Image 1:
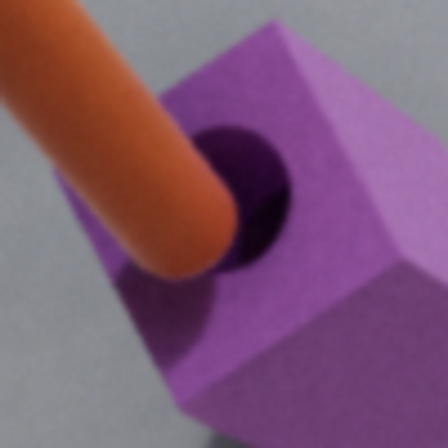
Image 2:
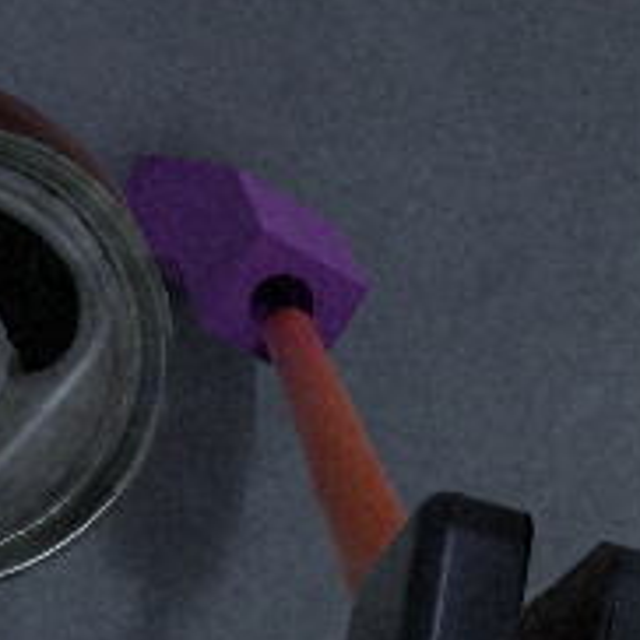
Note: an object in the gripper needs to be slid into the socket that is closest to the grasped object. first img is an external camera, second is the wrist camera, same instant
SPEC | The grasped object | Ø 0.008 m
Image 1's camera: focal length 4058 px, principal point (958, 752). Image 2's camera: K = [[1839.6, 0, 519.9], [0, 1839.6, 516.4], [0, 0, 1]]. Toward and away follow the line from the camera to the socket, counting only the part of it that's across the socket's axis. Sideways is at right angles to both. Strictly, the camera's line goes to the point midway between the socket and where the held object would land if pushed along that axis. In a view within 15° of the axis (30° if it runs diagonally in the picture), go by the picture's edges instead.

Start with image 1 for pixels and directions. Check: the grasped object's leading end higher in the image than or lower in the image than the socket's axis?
Lower

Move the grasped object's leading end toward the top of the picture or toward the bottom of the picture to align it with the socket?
Up

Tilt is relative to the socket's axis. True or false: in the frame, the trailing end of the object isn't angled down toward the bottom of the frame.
True

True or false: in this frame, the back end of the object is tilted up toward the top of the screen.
True
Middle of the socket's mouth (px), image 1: (220, 200)
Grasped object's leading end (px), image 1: (184, 228)
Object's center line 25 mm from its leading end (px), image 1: (31, 42)
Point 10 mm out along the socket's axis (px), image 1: (157, 161)
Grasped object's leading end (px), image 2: (288, 331)
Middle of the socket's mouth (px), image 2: (281, 305)
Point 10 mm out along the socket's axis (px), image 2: (291, 328)
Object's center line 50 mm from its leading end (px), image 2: (314, 395)
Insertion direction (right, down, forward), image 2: [-0.26, -0.46, 0.85]
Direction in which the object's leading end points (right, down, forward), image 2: [-0.19, -0.27, 0.95]
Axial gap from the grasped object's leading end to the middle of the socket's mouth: 4 mm
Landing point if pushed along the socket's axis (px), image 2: (285, 322)
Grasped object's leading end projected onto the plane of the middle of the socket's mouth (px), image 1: (207, 242)
